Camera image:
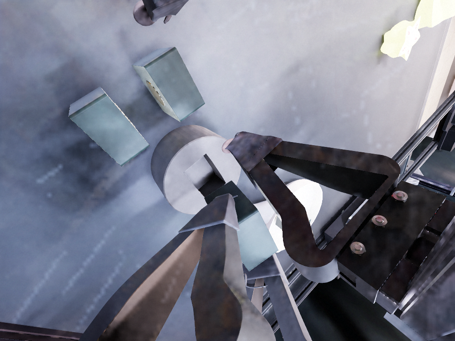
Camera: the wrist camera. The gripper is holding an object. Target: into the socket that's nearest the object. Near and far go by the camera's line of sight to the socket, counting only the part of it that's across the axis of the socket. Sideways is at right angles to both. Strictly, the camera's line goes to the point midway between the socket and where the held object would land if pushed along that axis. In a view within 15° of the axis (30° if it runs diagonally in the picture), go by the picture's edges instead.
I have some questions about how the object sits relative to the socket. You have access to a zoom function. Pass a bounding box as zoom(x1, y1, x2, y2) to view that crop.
zoom(160, 110, 300, 250)
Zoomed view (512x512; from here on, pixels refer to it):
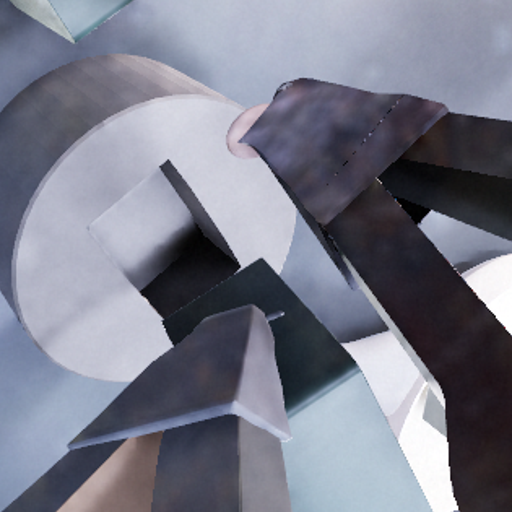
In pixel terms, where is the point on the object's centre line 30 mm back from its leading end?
(321, 457)
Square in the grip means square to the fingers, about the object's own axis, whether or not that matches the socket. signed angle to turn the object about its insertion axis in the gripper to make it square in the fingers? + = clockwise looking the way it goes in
-7°
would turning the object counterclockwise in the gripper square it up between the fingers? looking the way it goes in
yes
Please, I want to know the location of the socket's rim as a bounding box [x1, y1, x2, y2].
[84, 157, 243, 330]
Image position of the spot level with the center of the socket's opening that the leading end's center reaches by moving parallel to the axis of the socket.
(161, 265)
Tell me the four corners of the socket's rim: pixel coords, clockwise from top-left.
(84, 229), (170, 157), (243, 265), (171, 330)
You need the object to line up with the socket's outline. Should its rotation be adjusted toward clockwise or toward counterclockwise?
It should be adjusted toward counterclockwise.
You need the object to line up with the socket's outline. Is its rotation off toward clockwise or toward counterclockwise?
It's off toward clockwise.
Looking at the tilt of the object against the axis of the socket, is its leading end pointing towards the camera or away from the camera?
away
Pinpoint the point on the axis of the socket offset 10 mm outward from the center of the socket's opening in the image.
(192, 269)
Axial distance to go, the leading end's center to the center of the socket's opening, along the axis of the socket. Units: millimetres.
37.2 mm
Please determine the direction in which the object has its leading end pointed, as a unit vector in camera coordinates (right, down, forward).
[-0.35, -0.36, 0.86]
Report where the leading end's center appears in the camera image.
(252, 355)
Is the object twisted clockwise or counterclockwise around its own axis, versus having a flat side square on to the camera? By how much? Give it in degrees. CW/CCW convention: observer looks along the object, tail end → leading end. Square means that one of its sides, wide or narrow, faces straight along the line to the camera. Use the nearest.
clockwise, 2°
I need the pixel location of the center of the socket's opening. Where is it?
(170, 249)
